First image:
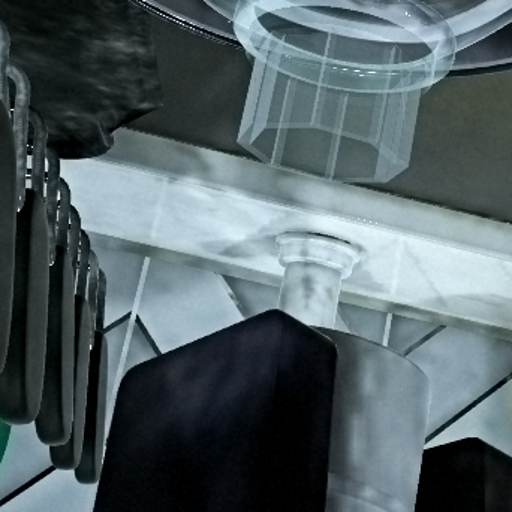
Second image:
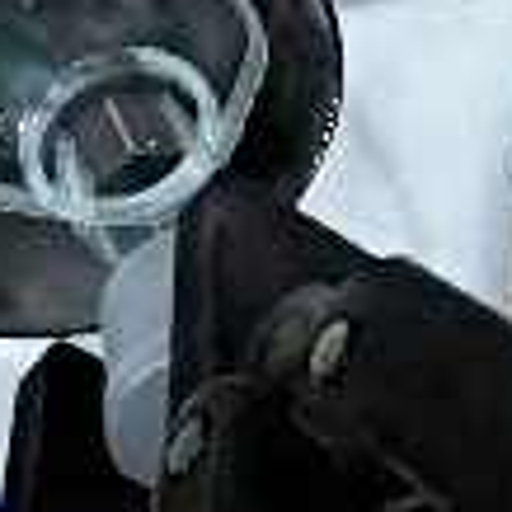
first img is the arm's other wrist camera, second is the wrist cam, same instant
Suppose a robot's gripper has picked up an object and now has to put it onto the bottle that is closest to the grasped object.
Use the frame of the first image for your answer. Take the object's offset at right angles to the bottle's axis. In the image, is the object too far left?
No
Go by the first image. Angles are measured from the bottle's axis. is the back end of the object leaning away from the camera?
no
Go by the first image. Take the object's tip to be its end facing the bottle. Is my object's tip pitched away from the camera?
Yes.
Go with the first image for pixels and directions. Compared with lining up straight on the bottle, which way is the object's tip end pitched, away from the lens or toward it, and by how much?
Away from the lens, 12°
